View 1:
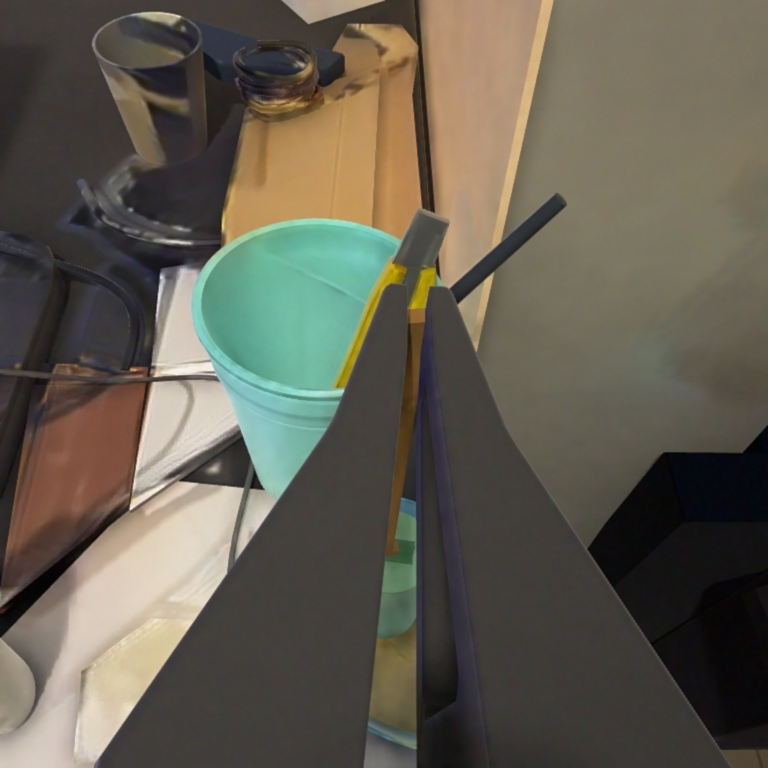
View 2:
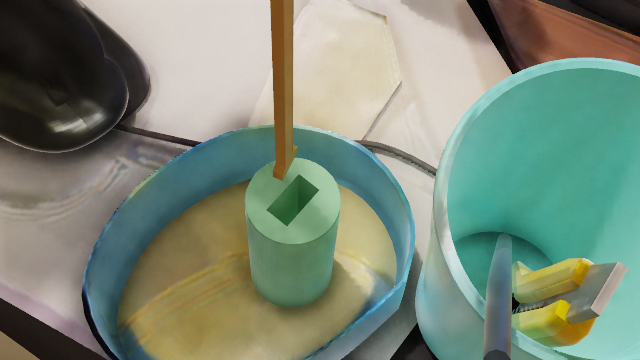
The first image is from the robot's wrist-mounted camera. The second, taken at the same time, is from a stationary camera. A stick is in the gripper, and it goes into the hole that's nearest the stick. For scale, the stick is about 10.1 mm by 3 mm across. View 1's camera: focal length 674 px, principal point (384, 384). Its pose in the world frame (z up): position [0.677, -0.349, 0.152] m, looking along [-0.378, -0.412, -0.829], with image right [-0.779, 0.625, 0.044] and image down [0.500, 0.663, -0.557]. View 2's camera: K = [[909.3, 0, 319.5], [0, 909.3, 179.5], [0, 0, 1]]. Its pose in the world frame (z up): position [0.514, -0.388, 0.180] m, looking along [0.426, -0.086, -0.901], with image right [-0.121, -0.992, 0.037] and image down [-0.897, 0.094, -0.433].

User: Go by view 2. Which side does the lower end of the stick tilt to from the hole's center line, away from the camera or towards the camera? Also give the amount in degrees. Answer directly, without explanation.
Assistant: towards, 0.4 degrees
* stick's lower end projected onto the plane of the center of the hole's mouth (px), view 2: (285, 182)
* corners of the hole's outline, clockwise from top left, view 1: (369, 535), (415, 541), (413, 564), (366, 558)
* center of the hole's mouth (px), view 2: (292, 199)
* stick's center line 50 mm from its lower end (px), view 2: (284, 64)
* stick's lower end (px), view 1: (381, 552)
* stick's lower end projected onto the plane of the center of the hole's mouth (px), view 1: (380, 565)
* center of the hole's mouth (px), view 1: (391, 550)
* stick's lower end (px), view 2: (285, 164)
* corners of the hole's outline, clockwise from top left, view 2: (298, 174), (320, 189), (287, 226), (265, 210)

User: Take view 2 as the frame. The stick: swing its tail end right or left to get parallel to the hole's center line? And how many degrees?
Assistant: right, 0.4 degrees

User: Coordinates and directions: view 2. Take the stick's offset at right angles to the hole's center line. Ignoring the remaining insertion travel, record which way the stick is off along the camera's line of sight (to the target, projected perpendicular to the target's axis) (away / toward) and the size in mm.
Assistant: Away, 6 mm

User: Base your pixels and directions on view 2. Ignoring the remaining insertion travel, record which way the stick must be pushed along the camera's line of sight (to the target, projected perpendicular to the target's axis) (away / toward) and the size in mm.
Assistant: Toward, 6 mm
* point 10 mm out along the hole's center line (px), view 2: (293, 184)

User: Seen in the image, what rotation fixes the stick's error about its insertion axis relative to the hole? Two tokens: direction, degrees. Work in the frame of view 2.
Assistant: clockwise 14.7

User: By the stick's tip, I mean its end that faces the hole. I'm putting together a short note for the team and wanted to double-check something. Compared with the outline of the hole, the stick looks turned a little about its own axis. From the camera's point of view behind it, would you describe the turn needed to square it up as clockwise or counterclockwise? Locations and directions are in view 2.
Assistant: Clockwise
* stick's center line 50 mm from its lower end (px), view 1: (390, 481)
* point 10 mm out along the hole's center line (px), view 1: (392, 538)
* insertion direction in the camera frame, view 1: [-0.04, 0.56, 0.83]
